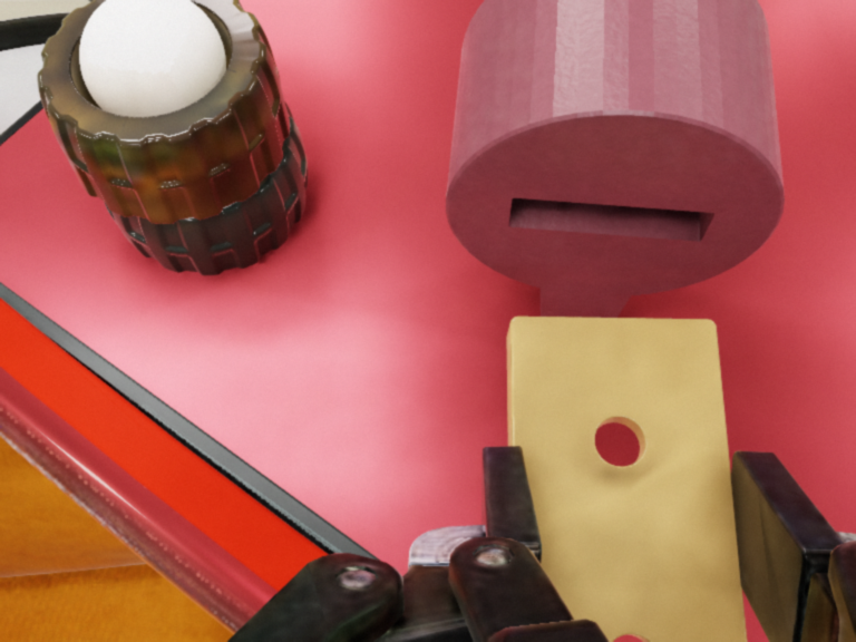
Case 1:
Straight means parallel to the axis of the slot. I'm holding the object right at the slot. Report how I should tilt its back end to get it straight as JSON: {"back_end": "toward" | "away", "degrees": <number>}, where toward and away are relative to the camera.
{"back_end": "toward", "degrees": 7}

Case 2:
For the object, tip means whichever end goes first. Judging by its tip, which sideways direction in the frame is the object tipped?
Left
